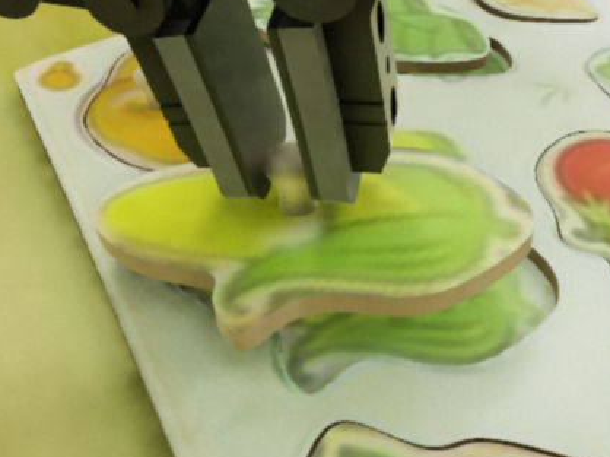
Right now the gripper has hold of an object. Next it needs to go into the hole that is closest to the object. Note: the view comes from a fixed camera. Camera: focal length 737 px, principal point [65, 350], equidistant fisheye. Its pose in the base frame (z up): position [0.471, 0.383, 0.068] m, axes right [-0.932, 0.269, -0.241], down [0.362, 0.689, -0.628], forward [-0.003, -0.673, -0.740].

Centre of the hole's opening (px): [360, 268]
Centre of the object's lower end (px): [308, 231]
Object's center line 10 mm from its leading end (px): [302, 185]
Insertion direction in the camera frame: [0.24, 0.63, 0.74]
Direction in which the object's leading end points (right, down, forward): [0.29, 0.70, 0.65]
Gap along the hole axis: 13.5 mm
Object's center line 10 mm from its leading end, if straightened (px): [307, 188]

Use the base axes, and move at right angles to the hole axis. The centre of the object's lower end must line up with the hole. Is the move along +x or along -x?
-x

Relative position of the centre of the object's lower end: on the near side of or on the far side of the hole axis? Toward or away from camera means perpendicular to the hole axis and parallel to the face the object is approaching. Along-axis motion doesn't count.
Near side

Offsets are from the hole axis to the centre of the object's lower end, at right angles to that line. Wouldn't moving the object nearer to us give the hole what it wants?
No

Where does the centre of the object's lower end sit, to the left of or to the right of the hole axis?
Left

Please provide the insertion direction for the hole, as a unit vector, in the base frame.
[0.00, 0.00, -1.00]

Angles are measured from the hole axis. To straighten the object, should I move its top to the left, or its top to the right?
Top to the right

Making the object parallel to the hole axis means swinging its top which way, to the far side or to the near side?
Near side

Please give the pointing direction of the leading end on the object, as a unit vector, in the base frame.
[-0.02, 0.13, -0.99]
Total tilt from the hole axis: 7°
